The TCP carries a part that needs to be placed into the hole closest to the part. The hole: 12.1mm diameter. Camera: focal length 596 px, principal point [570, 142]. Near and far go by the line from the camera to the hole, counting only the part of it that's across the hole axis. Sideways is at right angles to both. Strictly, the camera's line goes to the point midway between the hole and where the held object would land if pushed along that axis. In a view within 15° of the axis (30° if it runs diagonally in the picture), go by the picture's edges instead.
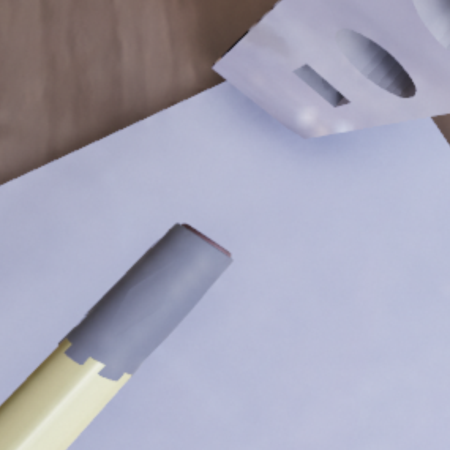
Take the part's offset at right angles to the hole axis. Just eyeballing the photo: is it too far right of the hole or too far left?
It's too far left.

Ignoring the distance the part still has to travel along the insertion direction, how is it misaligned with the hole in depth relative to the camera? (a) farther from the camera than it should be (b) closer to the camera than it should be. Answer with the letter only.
a

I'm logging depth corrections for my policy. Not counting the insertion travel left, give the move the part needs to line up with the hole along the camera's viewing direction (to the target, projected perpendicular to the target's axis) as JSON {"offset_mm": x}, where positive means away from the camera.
{"offset_mm": -4}
